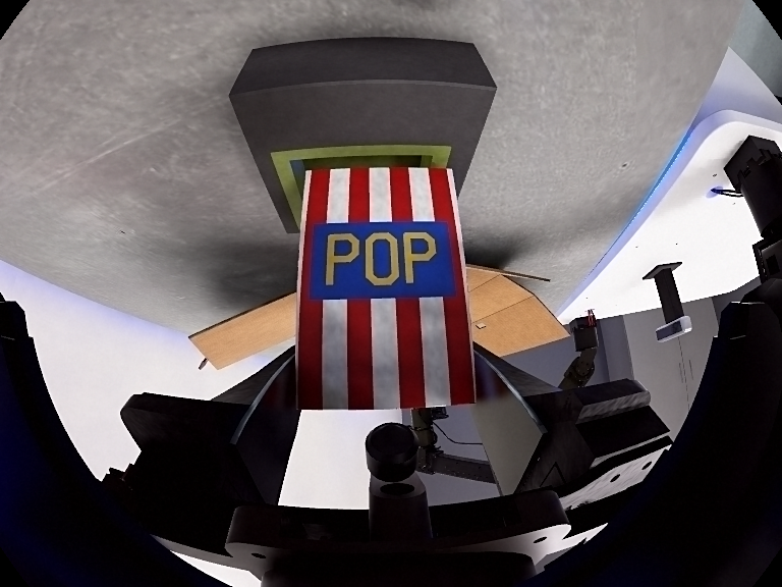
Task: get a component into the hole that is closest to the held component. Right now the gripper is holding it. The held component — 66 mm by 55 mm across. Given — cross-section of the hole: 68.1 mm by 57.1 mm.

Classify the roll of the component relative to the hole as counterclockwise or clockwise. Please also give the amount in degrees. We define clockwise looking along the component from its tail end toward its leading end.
0°
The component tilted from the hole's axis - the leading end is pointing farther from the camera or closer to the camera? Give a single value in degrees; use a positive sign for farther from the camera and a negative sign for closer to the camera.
0
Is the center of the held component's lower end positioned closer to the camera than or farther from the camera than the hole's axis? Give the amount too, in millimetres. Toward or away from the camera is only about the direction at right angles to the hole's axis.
3.2 mm closer
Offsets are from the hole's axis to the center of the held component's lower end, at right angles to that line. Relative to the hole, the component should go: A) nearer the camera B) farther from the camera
B
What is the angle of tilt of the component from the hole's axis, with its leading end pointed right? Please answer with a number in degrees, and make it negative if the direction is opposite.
+1
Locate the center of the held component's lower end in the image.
(378, 203)
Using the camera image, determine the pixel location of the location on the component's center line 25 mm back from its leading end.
(380, 245)
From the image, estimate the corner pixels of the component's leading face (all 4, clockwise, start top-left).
(305, 170), (452, 168), (434, 230), (323, 232)
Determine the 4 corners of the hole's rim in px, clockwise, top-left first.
(289, 160), (433, 155), (418, 219), (309, 223)
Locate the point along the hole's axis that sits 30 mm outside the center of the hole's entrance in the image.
(363, 240)
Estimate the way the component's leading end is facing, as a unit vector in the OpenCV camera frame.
[-0.04, -0.94, 0.34]
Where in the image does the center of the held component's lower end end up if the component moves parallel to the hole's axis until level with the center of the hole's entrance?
(378, 188)
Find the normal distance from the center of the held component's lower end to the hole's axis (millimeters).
9.0
